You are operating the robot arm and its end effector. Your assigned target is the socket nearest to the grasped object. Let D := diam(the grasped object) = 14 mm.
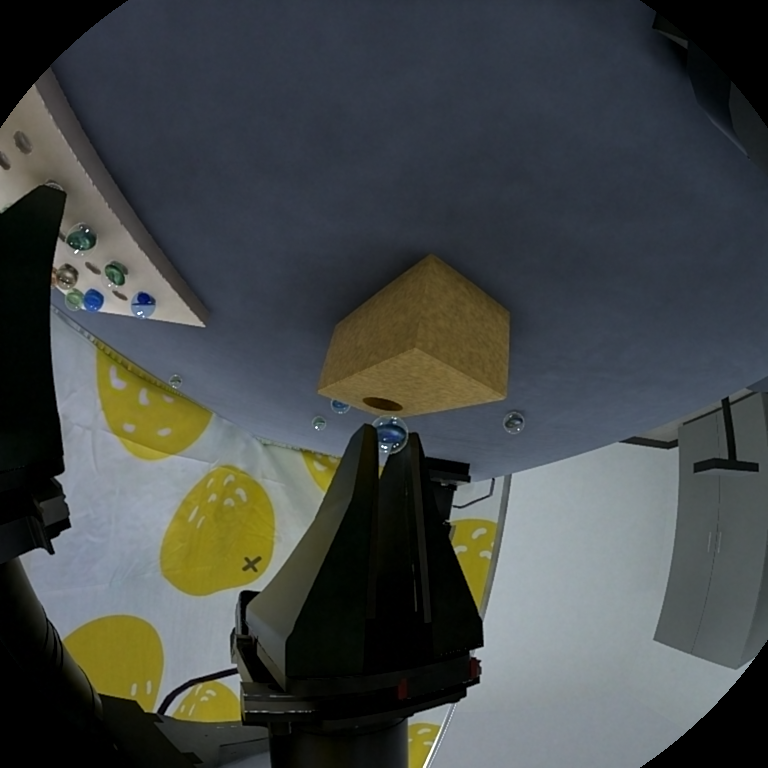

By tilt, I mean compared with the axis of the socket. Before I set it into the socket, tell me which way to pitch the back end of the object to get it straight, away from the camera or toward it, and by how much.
Away from the camera by 24°
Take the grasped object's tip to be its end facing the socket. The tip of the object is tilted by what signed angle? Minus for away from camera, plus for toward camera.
-24°
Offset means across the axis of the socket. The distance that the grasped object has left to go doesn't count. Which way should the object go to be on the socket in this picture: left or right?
left
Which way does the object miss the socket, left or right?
right
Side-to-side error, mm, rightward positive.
3 mm
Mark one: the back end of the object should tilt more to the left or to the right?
left
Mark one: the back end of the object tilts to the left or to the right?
right
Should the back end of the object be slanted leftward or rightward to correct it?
It should be slanted leftward.
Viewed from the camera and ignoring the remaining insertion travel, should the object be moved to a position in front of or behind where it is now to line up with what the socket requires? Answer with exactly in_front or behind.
in_front
